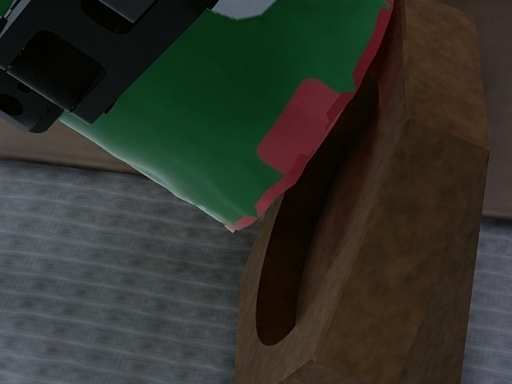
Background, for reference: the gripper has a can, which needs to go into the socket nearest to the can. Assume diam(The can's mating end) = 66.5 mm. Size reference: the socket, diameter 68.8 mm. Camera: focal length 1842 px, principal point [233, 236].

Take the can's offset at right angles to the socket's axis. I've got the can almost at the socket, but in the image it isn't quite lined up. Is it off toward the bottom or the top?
top

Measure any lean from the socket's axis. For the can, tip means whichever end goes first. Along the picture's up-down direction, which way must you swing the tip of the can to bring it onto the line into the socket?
Upward

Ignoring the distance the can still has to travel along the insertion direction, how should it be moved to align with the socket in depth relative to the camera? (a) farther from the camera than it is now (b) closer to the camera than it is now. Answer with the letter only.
b

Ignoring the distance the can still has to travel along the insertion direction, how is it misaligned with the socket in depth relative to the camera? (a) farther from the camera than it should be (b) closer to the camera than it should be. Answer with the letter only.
a
